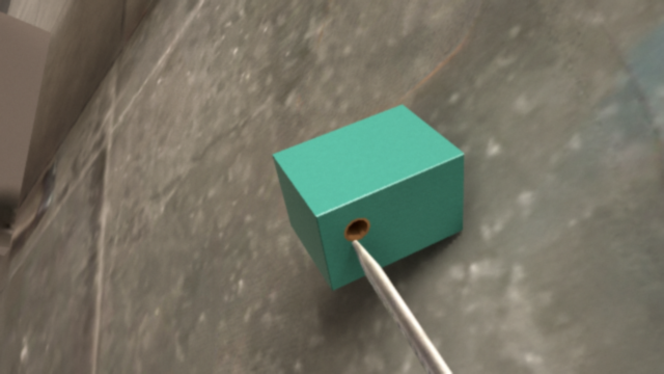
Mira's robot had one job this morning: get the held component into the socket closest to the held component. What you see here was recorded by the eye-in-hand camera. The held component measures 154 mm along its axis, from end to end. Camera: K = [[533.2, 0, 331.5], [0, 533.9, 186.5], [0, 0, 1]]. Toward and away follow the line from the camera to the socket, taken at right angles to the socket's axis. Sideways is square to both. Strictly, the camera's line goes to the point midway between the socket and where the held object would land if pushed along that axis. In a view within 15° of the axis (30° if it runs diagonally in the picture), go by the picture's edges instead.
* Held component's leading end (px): [354, 242]
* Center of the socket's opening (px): [357, 229]
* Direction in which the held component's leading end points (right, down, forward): [-0.36, -0.52, 0.78]
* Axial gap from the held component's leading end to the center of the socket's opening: 1 mm
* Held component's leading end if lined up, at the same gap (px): [358, 231]
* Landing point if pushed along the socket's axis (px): [353, 241]
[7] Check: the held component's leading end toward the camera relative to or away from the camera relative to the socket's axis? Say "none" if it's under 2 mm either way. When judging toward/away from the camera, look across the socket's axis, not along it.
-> Away
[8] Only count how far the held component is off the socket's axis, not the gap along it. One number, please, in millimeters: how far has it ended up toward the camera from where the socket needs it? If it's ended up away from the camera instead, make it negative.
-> -3 mm
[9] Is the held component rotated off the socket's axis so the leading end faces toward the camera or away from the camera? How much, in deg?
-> Away, 3°
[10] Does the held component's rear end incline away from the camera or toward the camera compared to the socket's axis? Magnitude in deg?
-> Toward, 3°
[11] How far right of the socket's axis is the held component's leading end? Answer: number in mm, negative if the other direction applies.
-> -3
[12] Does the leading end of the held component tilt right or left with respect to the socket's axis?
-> Right
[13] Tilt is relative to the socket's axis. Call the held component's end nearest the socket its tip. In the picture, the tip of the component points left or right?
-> right
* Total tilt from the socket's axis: 4°
